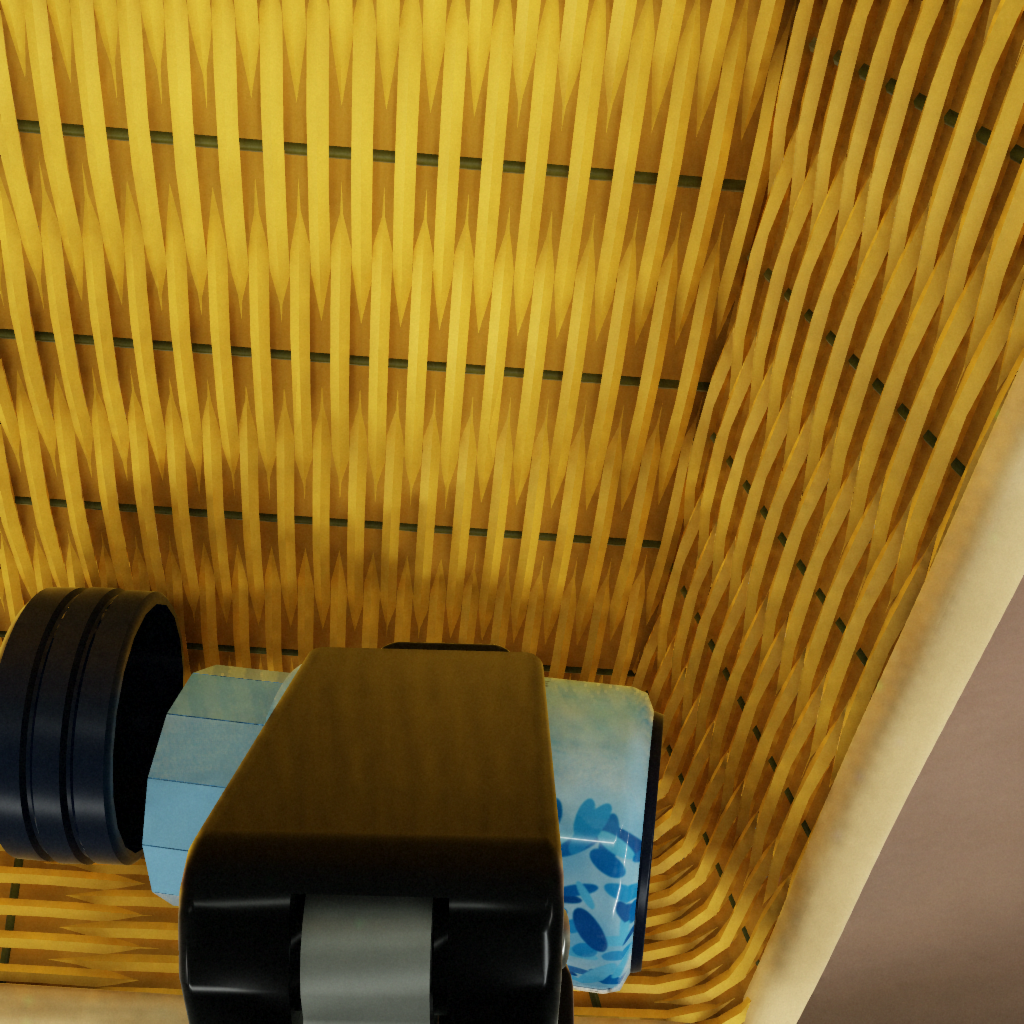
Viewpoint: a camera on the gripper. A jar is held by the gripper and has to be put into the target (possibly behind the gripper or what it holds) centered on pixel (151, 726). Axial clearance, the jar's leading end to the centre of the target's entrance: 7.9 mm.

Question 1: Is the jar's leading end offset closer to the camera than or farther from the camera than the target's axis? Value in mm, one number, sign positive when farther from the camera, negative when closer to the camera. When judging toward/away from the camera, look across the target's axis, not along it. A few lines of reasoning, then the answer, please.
Leading end at [195, 782], target at [151, 726]
Gap along the axis ≈ 7.9 mm
Pushed straight in, it lands at [148, 779]
Its miss has a component of 3.2 px farther from the camera
Scale that way ≈ 1.57 px/mm
Offset = 3.2 / 1.57 = 2.0 mm
Answer: 2.0

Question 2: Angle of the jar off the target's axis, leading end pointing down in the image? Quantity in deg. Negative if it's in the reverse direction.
-4

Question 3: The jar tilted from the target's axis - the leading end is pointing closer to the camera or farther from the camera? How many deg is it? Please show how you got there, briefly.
If it were straight, the jar would be seen about 77° from end-on
It's seen about 69° from end-on
Its rear end leans 77 - 69 = 8° closer to the camera, so its leading end points farther from the camera
Answer: 8° farther

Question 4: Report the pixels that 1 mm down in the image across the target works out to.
6.1

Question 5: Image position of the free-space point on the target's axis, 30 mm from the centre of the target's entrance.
[329, 734]

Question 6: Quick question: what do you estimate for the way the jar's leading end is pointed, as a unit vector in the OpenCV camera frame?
[-0.99, -0.09, 0.14]
